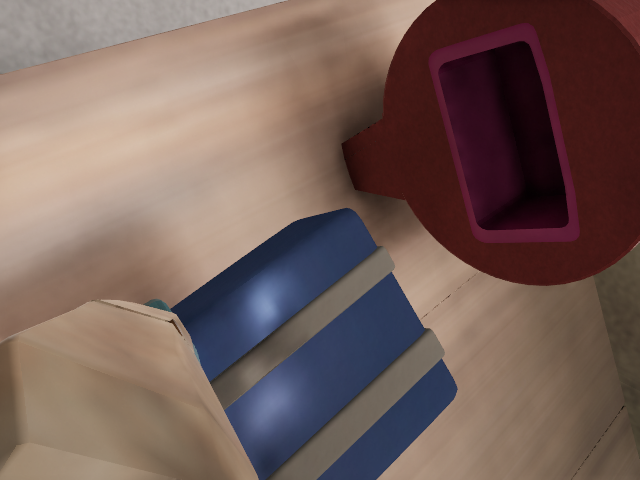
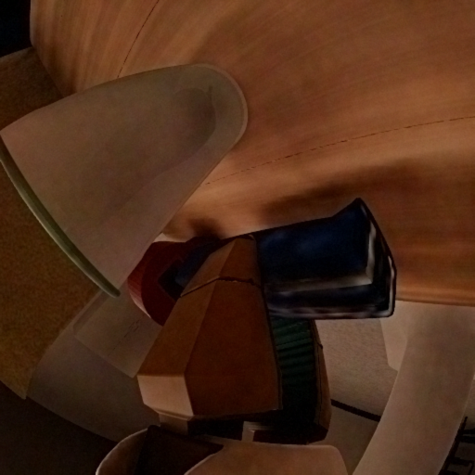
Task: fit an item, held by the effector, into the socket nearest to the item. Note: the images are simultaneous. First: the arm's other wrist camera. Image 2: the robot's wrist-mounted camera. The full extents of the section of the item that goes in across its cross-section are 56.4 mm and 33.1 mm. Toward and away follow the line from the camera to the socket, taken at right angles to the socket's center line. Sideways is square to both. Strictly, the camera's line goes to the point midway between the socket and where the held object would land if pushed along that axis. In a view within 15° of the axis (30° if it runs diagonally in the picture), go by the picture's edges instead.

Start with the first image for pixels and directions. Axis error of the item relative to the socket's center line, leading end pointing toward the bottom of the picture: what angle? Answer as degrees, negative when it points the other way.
-7
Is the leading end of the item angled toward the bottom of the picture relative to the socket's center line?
No
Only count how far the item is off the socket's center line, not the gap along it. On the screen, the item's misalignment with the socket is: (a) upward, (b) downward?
(b) downward
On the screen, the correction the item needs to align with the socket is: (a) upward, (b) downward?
(a) upward
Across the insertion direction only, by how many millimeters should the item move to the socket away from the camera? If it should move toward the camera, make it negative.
-9.9 mm
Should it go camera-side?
Yes.
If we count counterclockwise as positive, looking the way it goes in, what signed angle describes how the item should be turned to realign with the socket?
-9°
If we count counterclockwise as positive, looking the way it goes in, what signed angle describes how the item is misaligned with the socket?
9°
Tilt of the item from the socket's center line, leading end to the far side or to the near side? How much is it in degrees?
Near side, 11 degrees
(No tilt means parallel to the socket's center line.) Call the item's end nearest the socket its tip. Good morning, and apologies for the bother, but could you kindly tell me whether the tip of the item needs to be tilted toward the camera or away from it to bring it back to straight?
Away
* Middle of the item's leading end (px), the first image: (379, 300)
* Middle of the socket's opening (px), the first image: (502, 143)
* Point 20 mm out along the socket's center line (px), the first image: (467, 162)
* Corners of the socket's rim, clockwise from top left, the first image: (435, 65), (531, 37), (573, 227), (478, 230)
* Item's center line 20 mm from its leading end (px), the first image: (324, 346)
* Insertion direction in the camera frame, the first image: [0.70, -0.37, 0.61]
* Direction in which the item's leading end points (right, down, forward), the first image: [0.72, -0.53, 0.45]
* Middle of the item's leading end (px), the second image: (207, 284)
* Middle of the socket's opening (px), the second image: (183, 287)
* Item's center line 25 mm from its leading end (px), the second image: (224, 282)
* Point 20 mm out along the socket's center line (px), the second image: (192, 291)
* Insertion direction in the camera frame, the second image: [-0.65, -0.02, 0.76]
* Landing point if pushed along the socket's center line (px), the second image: (172, 272)
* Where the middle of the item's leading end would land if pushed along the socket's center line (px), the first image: (513, 210)
